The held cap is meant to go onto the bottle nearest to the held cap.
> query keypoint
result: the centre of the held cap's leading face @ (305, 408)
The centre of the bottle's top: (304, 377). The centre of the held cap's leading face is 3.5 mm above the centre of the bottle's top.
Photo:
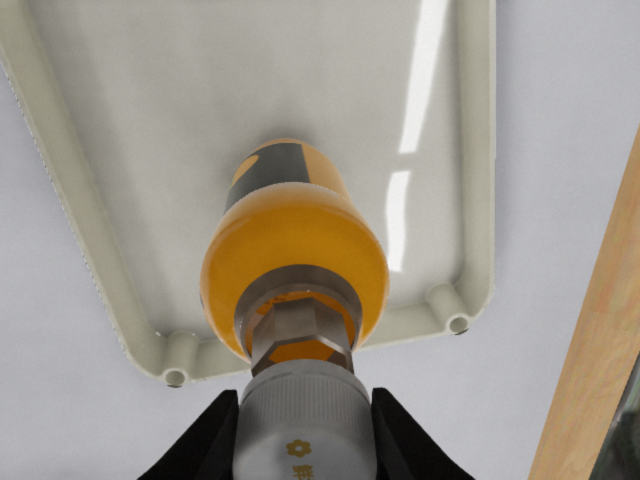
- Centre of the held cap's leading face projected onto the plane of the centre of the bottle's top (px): (304, 397)
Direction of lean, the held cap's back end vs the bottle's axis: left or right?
Left
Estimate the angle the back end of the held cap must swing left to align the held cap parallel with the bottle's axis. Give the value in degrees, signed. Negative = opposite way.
-4
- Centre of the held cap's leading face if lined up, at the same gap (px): (305, 387)
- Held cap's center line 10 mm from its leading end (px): (305, 443)
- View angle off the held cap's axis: 47°
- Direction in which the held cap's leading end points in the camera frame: [-0.02, -0.47, 0.88]
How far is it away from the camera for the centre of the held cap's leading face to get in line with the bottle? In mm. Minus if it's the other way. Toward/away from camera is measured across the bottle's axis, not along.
-6.2
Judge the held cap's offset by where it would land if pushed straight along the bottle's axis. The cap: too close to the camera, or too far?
Too far
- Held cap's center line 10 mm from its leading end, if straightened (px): (308, 441)
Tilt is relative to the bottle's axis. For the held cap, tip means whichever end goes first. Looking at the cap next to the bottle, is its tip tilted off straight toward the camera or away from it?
Its tip is tilted off toward the camera.
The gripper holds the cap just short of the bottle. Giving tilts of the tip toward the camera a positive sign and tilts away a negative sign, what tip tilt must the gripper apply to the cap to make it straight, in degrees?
-2°
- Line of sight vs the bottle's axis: 41°
